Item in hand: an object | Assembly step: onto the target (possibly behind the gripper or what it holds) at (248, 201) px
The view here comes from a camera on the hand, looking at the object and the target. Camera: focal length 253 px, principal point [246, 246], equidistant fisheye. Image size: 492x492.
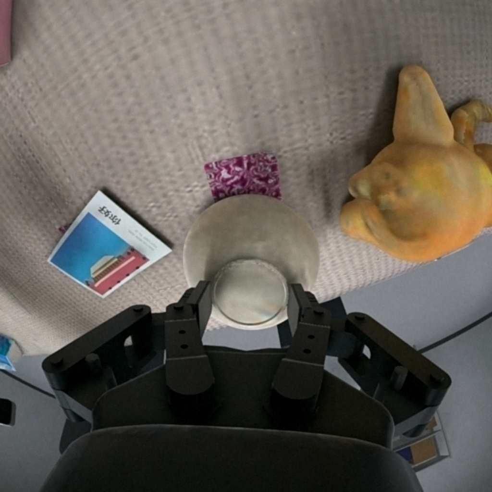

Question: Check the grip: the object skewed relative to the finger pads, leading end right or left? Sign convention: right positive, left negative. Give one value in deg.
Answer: 0
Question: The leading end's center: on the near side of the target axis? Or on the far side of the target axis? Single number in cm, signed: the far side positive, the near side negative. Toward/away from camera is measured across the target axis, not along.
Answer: 3.24
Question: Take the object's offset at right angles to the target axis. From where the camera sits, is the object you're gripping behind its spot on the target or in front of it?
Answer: Behind
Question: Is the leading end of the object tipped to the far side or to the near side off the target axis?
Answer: Far side
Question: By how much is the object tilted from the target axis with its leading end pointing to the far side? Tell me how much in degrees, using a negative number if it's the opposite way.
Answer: 27
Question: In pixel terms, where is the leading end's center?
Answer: [251, 262]
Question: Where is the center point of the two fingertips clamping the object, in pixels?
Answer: [249, 299]
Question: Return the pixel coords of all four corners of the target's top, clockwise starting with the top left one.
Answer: [202, 164], [275, 149], [285, 232], [227, 243]
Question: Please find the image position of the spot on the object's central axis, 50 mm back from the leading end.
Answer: [250, 289]
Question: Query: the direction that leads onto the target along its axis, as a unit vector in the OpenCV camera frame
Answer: [-0.09, -0.68, 0.73]
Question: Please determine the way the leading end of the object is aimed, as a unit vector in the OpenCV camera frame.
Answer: [0.04, -0.29, 0.96]
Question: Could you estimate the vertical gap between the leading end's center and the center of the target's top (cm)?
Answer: 4.25 cm
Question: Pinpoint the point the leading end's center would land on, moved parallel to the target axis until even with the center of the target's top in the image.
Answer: [246, 230]
